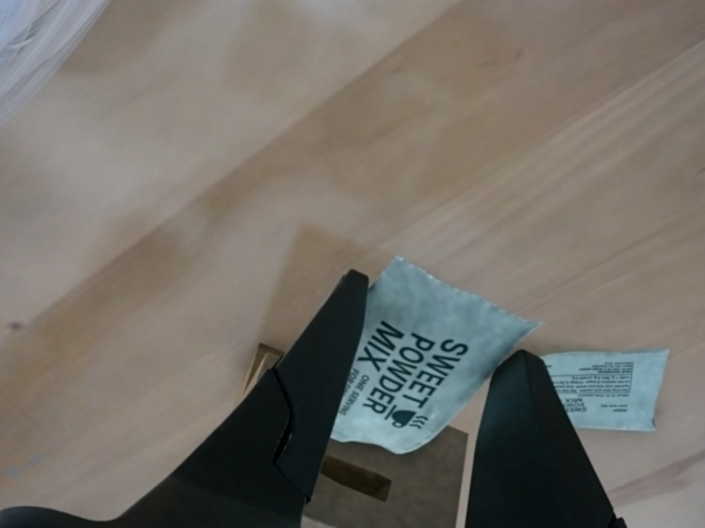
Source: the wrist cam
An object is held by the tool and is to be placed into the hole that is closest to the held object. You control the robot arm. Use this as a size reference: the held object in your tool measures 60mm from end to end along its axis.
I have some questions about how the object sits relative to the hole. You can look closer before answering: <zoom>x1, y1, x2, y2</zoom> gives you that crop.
<zoom>100, 148, 480, 528</zoom>
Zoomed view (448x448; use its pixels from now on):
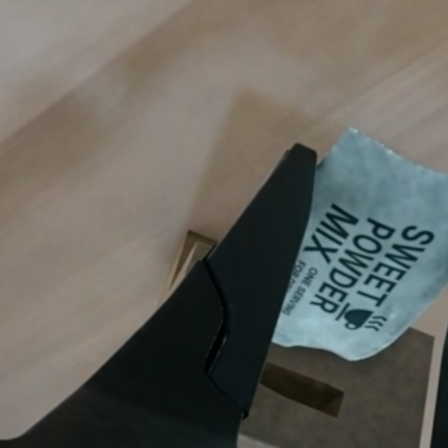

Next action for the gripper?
Tilt the object's tail end 6° to the left and 7° toward the bottom of the picture, pivoting on its leading end. Shift the object 4.0 mm to the right and 3.0 mm toward the bottom of the picture. Then guide it straight in.

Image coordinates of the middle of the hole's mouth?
[272, 376]

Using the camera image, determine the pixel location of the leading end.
[277, 337]

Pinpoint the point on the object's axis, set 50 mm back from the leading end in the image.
[408, 205]

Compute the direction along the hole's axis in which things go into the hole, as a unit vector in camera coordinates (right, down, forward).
[-0.34, 0.53, 0.78]

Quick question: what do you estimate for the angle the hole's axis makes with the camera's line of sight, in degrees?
24°

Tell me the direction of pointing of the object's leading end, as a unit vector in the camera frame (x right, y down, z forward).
[-0.43, 0.60, 0.67]

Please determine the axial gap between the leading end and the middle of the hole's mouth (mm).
15.9 mm

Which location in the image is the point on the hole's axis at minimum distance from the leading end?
[296, 354]

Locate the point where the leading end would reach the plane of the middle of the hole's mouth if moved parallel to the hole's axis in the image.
[254, 360]

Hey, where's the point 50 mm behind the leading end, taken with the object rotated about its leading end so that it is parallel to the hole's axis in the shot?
[381, 231]

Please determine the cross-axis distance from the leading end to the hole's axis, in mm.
5.1 mm
